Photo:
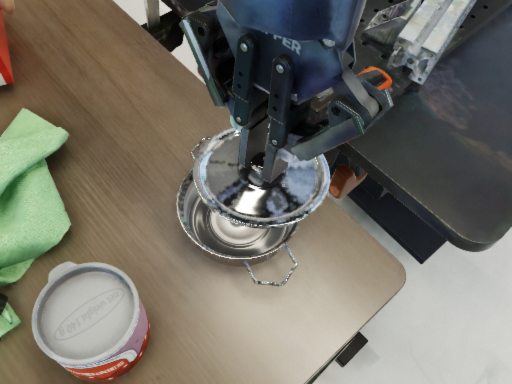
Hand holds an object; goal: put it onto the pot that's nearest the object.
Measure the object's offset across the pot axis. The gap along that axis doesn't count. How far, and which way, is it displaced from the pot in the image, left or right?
14.2 mm right
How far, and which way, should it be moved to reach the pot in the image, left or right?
14.2 mm left
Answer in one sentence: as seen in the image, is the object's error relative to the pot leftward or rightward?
Its error is rightward.
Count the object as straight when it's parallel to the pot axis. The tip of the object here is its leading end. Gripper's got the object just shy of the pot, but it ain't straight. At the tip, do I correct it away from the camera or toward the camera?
Away
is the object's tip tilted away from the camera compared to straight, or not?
no
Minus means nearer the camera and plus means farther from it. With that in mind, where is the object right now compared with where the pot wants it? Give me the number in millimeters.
+3.5 mm
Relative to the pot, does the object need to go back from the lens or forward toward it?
Forward toward the lens, 3.5 mm.
